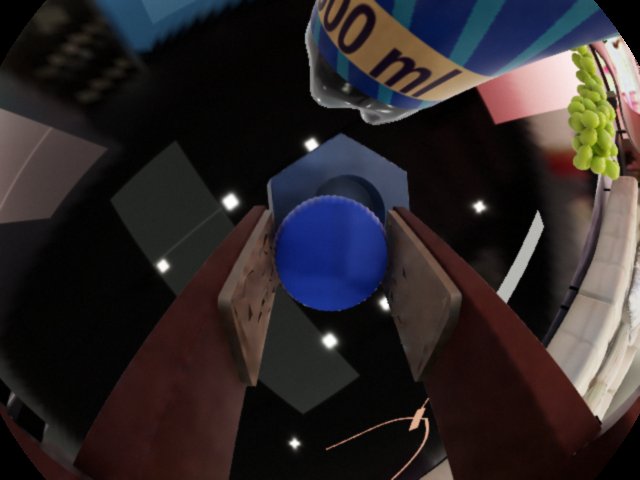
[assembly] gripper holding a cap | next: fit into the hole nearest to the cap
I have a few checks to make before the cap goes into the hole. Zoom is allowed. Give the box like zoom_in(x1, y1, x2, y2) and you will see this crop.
zoom_in(210, 160, 450, 400)
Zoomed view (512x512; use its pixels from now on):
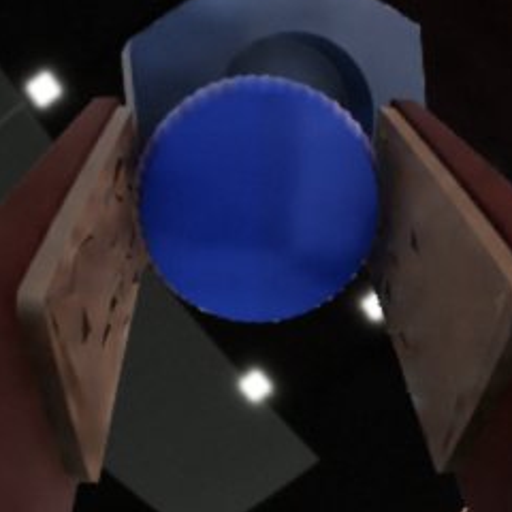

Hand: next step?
Swing the cap's rear end 7 deg up in the image and 12 deg farther from the camera, pivoting on its leading end. Shift the cap 11.4 mm up in the image and 10.3 mm farther from the camera. Then slide it straight in.

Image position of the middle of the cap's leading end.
(253, 182)

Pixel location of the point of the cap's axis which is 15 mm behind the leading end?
(261, 211)

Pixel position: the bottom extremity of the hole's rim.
(274, 204)

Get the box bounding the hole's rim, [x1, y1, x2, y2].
[210, 31, 373, 205]

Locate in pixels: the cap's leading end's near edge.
(149, 153)

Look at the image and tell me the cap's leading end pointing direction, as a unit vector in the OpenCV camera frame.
[-0.02, -0.20, 0.98]

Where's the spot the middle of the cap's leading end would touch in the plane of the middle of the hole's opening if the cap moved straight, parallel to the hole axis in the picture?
(225, 168)

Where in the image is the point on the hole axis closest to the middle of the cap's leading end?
(337, 123)
